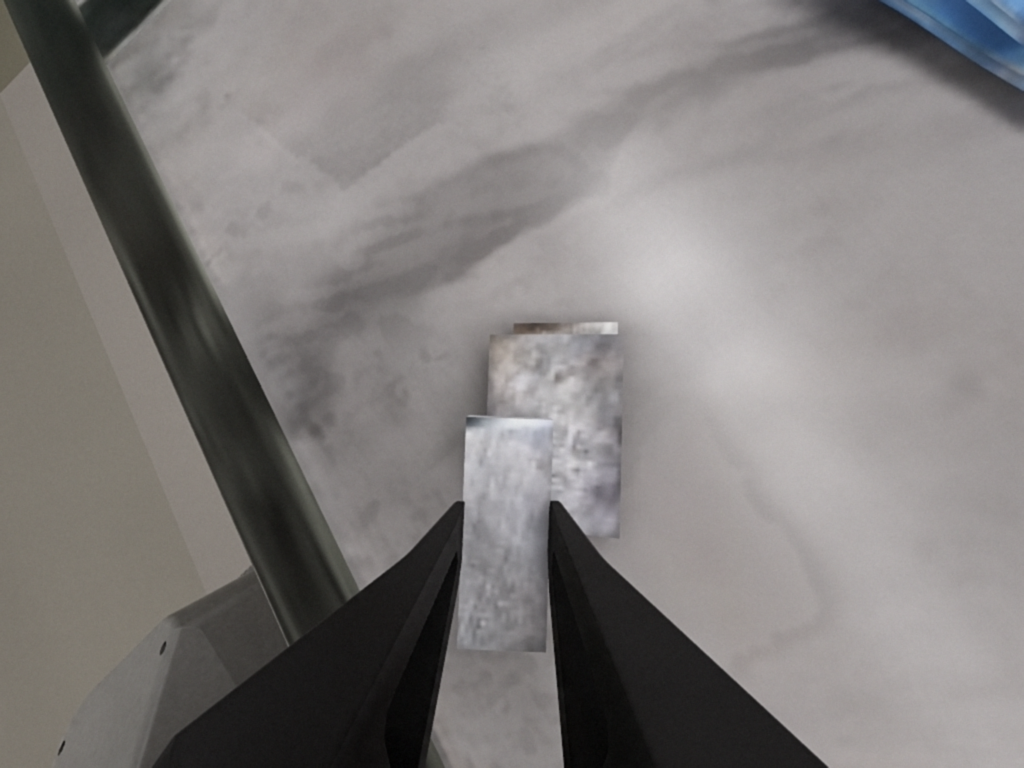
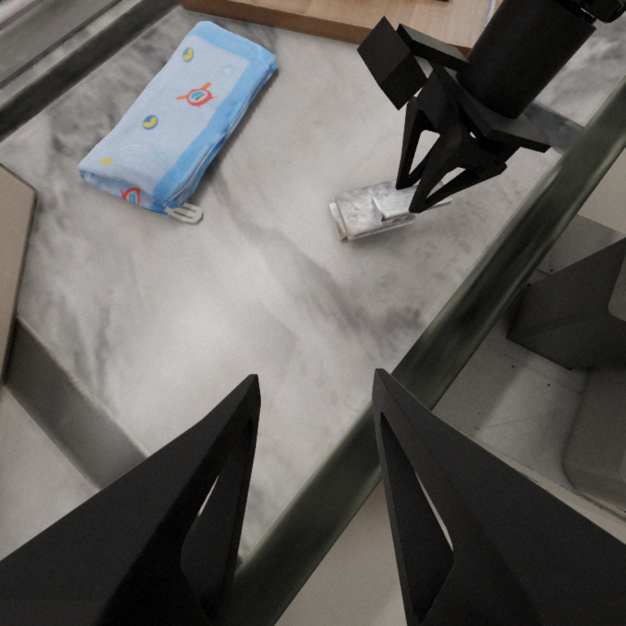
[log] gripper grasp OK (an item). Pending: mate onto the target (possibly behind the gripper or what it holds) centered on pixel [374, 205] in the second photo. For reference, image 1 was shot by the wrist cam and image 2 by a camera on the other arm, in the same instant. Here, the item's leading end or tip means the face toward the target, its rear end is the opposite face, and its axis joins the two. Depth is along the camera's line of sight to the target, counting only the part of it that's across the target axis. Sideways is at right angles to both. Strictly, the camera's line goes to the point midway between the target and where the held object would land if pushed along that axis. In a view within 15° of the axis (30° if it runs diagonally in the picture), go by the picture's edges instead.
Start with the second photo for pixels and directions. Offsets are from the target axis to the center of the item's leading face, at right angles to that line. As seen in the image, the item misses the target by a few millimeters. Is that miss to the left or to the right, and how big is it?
To the right, 33 mm

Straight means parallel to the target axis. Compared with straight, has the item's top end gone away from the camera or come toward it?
Away

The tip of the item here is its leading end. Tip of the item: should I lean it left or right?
Left.
